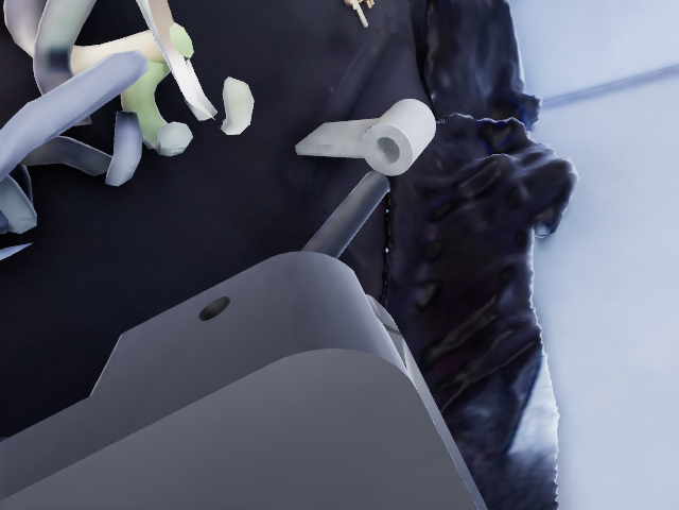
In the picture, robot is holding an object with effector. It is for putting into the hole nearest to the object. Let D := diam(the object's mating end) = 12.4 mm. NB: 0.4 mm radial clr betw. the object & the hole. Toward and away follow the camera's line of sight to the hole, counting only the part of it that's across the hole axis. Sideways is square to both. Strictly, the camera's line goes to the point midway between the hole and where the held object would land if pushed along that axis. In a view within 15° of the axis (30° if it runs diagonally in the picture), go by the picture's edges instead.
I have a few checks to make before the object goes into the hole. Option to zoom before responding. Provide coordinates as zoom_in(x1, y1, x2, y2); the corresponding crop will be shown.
zoom_in(310, 120, 440, 250)
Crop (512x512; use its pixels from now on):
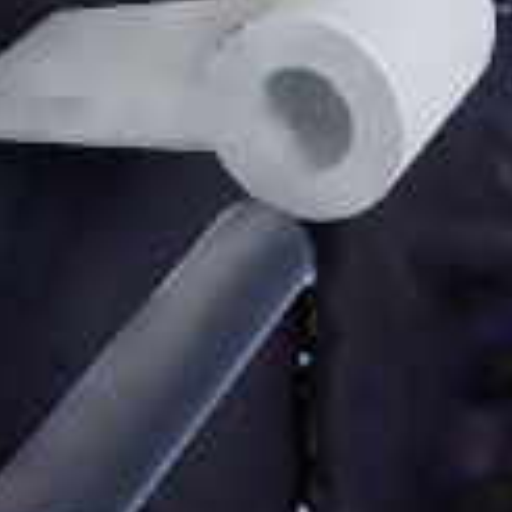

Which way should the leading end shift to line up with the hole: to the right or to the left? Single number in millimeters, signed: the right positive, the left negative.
-6.6

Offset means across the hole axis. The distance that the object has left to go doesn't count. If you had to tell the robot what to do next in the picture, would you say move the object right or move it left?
I'd say move it left.

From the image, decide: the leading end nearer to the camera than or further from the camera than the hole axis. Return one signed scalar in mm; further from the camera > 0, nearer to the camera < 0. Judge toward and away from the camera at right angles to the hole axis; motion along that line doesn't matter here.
6.5

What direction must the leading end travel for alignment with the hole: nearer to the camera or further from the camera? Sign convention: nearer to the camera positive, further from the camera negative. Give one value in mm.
6.5

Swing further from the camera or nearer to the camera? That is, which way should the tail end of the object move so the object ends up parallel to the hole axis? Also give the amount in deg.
0 degrees
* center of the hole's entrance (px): (300, 121)
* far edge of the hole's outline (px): (269, 157)
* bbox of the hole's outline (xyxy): [250, 68, 353, 173]
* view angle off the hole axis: 35 degrees
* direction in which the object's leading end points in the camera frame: [0.46, -0.61, 0.64]
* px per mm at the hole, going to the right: 8.7
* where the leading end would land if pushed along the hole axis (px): (310, 194)
